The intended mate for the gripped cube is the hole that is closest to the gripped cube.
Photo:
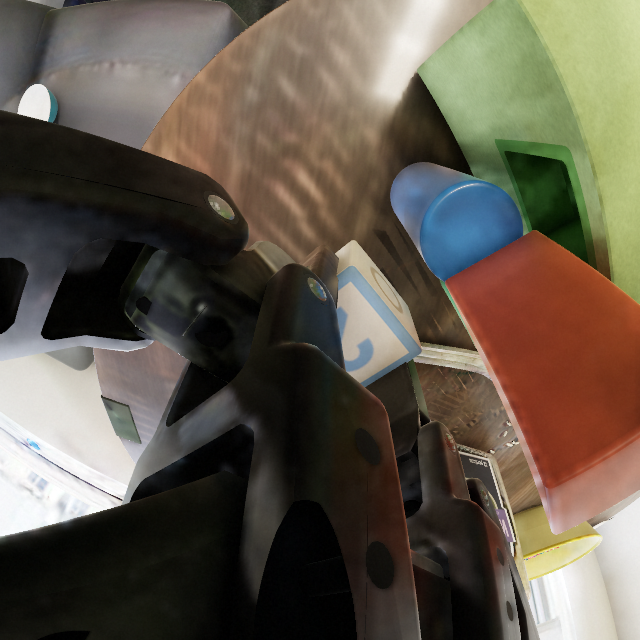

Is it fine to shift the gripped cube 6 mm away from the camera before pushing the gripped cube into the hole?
No. That move goes the wrong way. Swing the gripped cube's tail end 9° up in the image, pivoting on its leading end. Turn it 6° clockwise, as seen from its tail end. Shift the gripped cube 6 mm towards the camera. Then slide it straight in.
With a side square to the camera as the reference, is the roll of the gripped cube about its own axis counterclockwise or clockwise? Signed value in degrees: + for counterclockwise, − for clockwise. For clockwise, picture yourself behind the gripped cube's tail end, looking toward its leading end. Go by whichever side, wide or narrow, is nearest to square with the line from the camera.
-19
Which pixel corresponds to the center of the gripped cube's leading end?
[386, 289]
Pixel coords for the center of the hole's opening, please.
[547, 208]
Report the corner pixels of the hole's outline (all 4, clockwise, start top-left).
[503, 150], [564, 161], [591, 280], [535, 239]
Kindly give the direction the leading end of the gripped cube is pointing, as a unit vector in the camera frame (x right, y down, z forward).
[0.75, -0.55, -0.36]
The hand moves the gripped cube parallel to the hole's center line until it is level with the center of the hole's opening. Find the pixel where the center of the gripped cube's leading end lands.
[540, 210]
